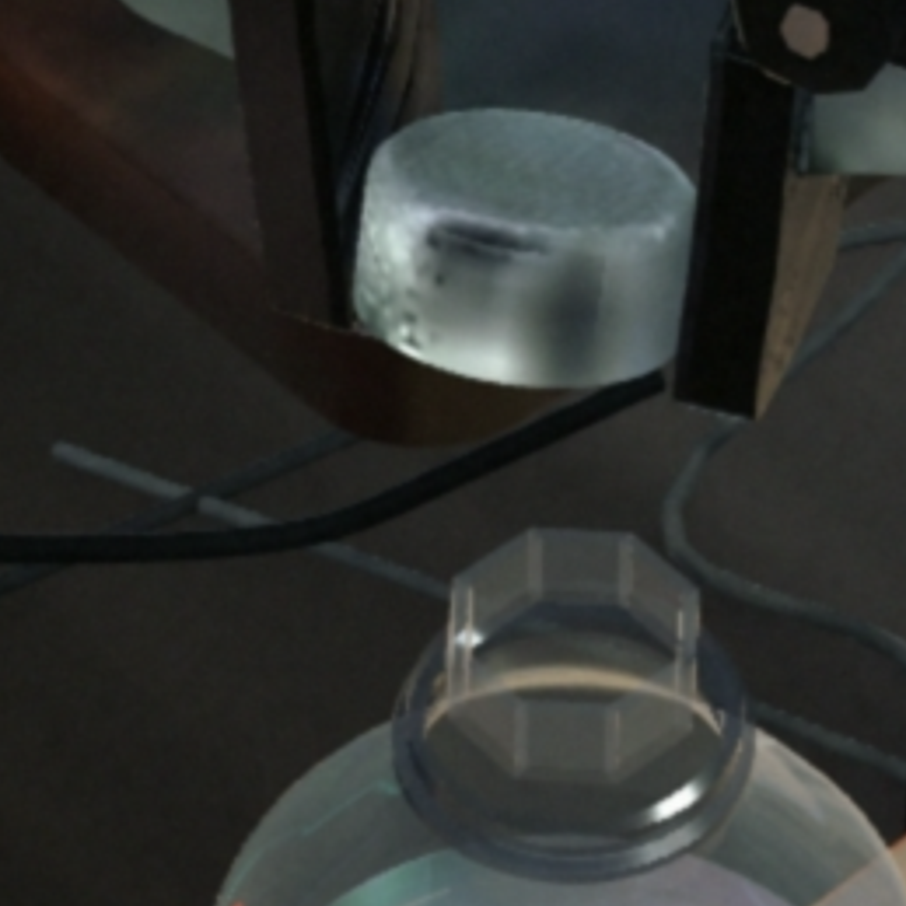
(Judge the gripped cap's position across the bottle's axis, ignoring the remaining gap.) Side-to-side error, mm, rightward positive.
-4.4 mm
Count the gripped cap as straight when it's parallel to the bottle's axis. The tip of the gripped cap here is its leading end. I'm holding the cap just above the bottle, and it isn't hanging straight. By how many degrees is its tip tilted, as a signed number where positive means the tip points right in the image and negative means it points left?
-7°
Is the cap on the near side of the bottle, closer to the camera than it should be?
No
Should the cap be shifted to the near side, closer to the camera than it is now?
Yes
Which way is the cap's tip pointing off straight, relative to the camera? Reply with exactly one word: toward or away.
toward
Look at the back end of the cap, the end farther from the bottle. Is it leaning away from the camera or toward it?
Away
